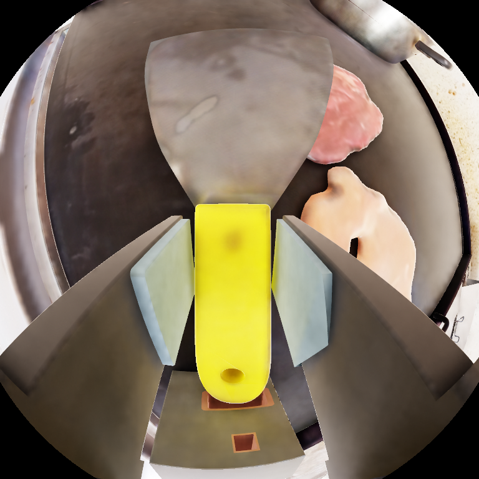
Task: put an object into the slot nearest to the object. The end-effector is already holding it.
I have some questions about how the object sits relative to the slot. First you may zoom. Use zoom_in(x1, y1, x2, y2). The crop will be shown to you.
zoom_in(90, 160, 380, 450)
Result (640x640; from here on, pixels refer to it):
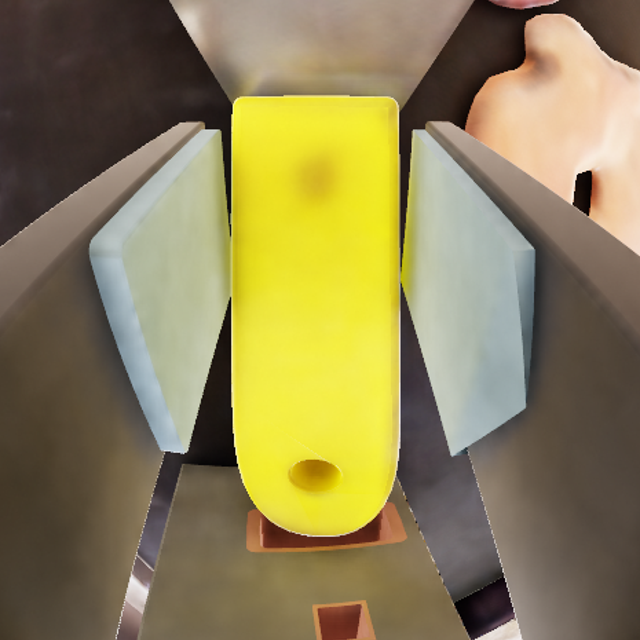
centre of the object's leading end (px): [318, 520]
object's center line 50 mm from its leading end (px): [317, 367]
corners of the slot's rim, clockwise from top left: [260, 512], [382, 505], [394, 538], [259, 548]
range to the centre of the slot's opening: 12.2 cm
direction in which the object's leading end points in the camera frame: [-0.01, 0.99, 0.13]
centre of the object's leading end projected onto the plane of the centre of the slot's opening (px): [318, 530]
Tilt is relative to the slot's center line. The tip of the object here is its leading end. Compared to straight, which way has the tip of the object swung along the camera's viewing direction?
Away from the camera
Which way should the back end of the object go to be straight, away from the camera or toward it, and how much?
Away from the camera, 7 degrees.
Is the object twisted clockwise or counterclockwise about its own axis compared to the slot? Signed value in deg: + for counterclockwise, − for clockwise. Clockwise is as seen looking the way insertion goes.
-10
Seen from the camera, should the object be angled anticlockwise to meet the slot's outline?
Yes
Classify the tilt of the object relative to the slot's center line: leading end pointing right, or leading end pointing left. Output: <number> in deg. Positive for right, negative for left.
1
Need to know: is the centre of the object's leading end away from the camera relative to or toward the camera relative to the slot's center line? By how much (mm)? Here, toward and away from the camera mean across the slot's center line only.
toward, 0.9 mm
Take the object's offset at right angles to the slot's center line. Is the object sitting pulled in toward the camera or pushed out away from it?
Pulled in toward the camera, 0.9 mm.
